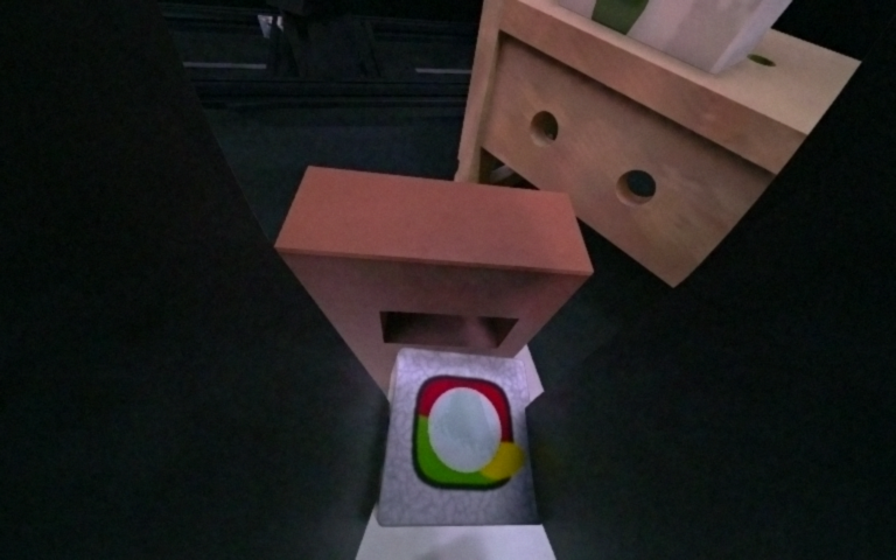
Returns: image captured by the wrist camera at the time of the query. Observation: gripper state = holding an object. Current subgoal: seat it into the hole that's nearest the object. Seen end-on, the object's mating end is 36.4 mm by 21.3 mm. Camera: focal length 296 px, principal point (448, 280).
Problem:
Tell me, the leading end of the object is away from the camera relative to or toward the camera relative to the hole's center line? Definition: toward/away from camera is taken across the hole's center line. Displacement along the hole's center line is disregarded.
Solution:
Away
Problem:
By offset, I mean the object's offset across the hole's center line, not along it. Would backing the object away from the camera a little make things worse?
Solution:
Yes
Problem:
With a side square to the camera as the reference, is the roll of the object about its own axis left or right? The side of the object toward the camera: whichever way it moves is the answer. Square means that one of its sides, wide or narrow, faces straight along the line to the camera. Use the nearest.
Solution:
Right
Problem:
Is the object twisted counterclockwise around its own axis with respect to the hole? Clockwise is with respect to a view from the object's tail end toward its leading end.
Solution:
No
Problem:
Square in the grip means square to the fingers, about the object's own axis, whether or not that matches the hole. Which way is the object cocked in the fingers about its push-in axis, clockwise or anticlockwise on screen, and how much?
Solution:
clockwise, 13°
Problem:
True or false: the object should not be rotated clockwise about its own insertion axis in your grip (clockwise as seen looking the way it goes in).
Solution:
True
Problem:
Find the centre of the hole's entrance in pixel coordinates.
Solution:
(446, 331)
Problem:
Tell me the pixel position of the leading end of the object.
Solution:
(454, 364)
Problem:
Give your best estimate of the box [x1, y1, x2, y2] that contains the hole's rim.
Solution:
[379, 310, 519, 348]
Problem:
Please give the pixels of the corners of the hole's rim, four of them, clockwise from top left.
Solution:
(379, 310), (519, 318), (497, 348), (383, 343)
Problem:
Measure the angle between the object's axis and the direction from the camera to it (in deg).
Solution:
72
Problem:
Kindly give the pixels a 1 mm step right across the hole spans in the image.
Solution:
3.3
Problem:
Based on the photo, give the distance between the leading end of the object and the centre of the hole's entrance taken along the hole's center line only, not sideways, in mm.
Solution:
7.9
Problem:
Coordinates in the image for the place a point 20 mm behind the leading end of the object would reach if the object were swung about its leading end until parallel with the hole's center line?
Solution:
(455, 439)
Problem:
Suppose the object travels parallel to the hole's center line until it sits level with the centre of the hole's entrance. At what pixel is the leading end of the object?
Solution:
(454, 340)
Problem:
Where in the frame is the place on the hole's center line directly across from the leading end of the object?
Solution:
(445, 357)
